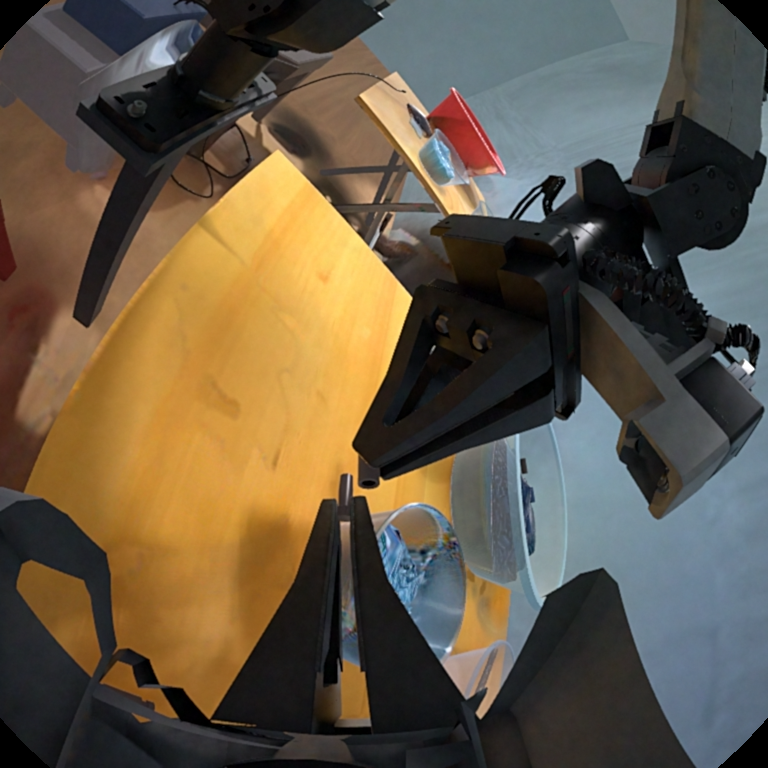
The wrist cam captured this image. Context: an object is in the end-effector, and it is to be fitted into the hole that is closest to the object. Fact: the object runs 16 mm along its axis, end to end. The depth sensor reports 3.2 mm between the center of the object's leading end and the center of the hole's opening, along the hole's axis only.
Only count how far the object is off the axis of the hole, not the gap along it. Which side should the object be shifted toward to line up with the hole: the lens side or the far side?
the far side
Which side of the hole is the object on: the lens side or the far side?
the lens side
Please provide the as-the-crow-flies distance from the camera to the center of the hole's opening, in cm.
13.5 cm
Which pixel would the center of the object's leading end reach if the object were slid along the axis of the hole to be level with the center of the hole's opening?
(347, 468)
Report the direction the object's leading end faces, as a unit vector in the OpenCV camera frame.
[-0.01, -0.74, 0.67]
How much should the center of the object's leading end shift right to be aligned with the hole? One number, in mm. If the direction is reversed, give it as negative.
+8
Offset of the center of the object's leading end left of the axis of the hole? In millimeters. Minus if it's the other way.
+8
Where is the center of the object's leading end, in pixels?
(346, 476)
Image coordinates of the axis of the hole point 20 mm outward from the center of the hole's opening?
(368, 532)
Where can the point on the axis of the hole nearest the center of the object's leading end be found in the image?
(368, 491)
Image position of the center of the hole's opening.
(368, 484)
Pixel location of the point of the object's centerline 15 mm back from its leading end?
(344, 515)
